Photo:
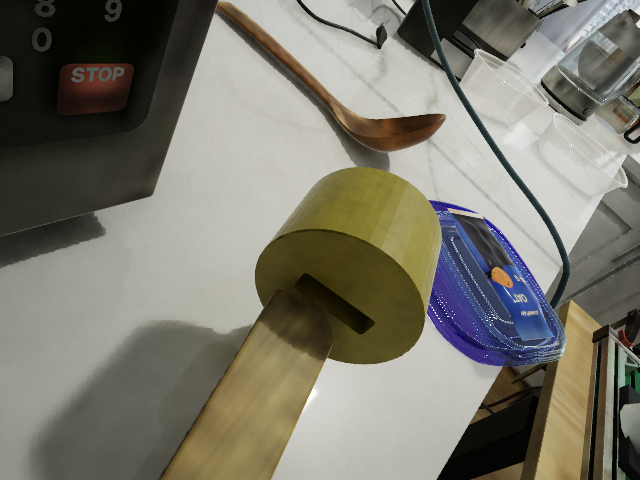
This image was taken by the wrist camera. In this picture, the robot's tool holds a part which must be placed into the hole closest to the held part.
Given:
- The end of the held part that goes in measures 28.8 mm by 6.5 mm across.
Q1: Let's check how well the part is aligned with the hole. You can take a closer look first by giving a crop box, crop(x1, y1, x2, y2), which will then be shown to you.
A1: crop(230, 200, 510, 480)
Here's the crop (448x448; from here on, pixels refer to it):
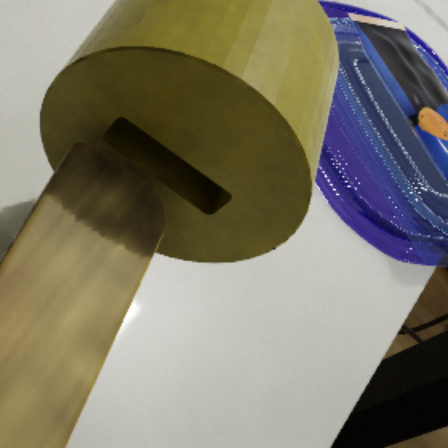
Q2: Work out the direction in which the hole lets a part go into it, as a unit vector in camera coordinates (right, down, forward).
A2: [0.34, -0.56, 0.76]
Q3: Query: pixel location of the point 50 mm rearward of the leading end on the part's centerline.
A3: x=25, y=352
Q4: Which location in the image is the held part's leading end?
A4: x=125, y=174
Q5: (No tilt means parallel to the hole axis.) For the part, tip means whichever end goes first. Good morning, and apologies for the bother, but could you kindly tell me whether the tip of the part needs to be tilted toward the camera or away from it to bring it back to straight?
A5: Toward
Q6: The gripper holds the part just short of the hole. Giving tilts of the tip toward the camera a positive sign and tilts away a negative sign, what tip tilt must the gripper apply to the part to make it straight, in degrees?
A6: +3°
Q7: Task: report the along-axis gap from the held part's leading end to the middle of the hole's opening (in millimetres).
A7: 3 mm
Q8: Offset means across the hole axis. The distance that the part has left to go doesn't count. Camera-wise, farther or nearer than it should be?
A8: Farther
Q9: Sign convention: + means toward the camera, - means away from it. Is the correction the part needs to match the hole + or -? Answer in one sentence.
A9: The correction is +.
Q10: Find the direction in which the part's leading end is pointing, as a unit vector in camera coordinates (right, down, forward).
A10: [0.34, -0.51, 0.79]
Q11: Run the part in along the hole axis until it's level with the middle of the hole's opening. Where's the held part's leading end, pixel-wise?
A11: x=129, y=167
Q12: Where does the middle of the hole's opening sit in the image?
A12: x=166, y=167
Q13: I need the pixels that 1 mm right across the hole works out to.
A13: 4.2
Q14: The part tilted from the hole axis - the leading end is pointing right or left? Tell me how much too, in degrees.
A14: Right, 1 degree
